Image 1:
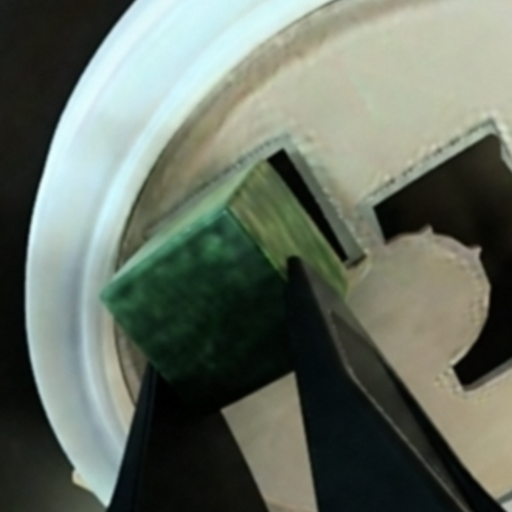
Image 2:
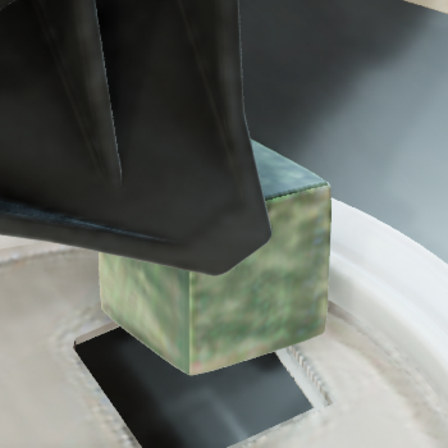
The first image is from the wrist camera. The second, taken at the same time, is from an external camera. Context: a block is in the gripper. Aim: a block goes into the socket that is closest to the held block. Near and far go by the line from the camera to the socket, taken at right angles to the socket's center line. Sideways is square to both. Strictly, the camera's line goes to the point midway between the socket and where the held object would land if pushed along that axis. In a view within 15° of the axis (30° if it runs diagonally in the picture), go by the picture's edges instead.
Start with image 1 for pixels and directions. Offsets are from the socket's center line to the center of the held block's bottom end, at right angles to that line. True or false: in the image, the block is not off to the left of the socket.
False
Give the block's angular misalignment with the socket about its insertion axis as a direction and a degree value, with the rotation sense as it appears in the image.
anticlockwise 4 deg
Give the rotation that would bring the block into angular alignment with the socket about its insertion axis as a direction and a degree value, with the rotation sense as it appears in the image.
clockwise 4 deg
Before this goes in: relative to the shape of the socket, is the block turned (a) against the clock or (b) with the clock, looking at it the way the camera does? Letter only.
a
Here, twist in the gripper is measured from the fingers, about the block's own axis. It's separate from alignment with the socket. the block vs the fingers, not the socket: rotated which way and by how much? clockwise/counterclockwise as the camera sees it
clockwise, 2°
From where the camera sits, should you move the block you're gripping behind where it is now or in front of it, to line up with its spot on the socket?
Behind
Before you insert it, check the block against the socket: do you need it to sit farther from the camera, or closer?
Farther
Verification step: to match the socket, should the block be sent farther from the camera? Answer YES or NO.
YES
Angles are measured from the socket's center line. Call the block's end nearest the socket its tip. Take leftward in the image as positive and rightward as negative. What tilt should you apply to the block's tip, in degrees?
20°
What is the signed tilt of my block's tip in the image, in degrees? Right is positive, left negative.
20°
